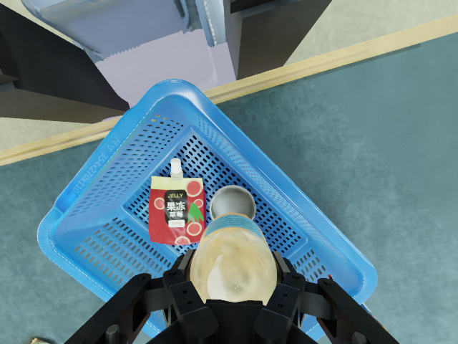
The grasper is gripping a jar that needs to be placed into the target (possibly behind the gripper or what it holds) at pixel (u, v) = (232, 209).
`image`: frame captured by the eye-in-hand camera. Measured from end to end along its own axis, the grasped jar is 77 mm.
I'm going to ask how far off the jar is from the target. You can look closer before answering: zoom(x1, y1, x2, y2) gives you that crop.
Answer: zoom(130, 174, 300, 344)
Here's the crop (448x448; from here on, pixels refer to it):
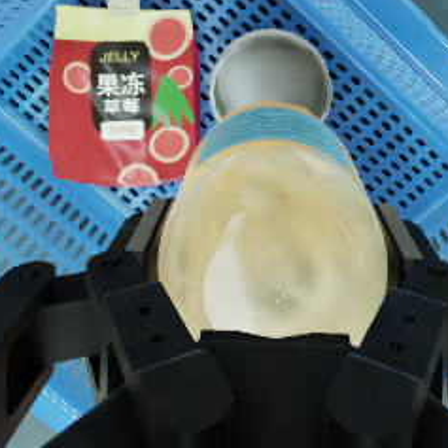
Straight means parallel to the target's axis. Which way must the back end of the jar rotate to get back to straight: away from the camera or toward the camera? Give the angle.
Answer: Away from the camera, 8°
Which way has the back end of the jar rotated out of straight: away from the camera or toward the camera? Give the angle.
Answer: Toward the camera, 8°
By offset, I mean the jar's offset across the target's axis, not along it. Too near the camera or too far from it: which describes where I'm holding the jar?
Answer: Too far from it.
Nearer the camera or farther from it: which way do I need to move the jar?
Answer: Nearer the camera.
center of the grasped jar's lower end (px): x=271, y=174
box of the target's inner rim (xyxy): [214, 39, 327, 146]
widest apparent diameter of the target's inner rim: 114 px
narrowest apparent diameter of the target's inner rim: 106 px
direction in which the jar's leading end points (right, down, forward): [0.01, -0.06, 1.00]
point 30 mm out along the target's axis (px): x=270, y=116
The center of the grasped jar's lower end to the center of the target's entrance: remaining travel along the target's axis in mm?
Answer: Hard to tell at this size: probably 73 to 103 mm. A closer look would settle it.
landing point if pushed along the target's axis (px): x=270, y=99
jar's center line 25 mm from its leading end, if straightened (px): x=271, y=211
